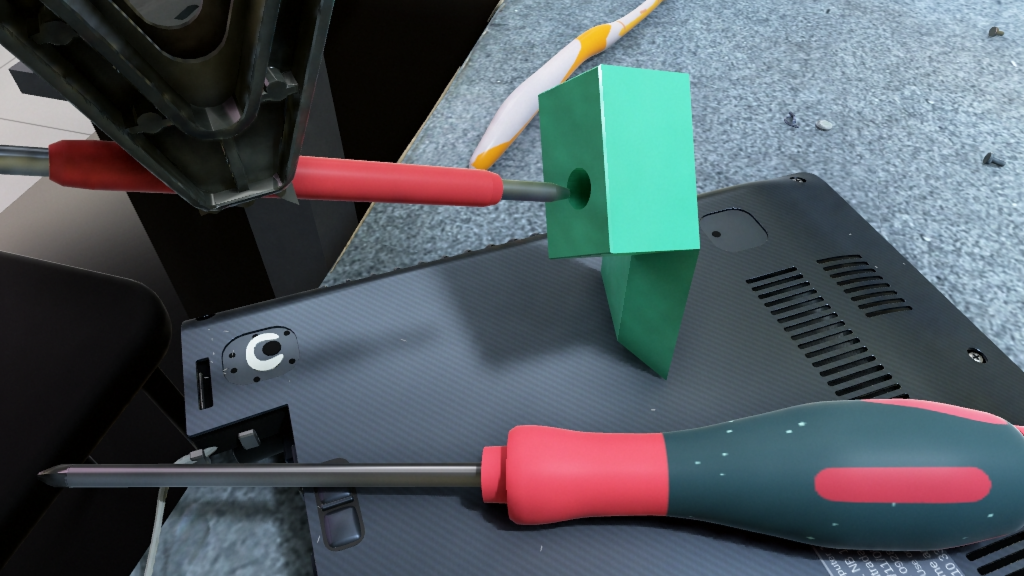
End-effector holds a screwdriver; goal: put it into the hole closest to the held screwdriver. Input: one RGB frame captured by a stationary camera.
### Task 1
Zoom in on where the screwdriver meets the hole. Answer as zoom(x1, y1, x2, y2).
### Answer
zoom(440, 100, 670, 330)
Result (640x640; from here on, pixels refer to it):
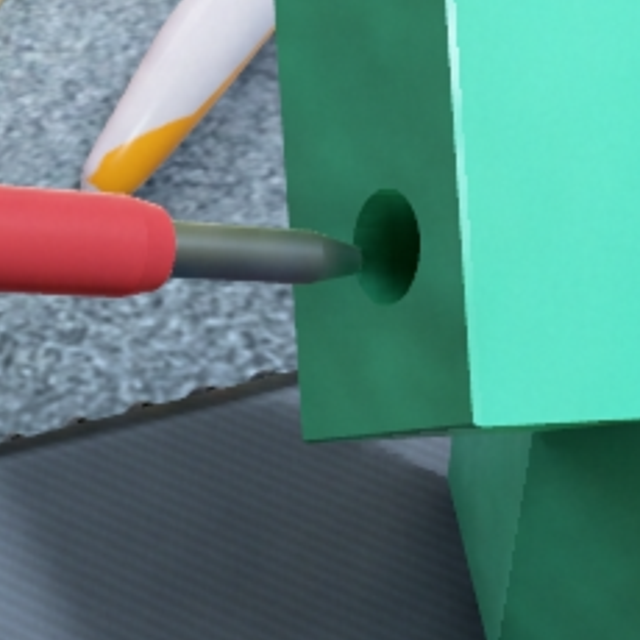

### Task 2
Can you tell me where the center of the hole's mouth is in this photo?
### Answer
x=385, y=247

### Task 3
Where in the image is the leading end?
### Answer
x=354, y=260

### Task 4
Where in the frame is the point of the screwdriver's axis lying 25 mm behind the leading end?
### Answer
x=38, y=241

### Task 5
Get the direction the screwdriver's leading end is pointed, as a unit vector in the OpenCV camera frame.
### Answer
[0.83, -0.02, 0.55]

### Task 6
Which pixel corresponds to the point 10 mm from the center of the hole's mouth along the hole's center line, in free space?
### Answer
x=267, y=246

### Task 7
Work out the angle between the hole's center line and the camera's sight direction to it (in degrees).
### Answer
55 degrees

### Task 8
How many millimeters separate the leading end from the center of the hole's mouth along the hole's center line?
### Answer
5 mm

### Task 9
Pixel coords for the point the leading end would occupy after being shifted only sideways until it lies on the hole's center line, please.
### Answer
x=332, y=247

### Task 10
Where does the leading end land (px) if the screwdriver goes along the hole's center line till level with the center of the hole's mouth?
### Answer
x=408, y=260

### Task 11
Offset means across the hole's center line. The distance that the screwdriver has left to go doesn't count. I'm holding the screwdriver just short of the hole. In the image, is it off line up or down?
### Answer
down

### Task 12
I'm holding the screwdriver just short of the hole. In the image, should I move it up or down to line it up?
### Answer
up

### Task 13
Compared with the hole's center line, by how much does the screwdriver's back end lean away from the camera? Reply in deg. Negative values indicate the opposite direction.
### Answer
-4

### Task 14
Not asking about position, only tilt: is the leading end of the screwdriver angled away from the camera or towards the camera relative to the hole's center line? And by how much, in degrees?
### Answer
away, 4 degrees

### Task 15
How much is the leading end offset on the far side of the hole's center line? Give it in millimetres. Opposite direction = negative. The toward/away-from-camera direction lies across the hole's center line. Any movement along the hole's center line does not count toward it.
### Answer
-3

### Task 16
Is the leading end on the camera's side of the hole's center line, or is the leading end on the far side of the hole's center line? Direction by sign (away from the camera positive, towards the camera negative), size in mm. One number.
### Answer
-3
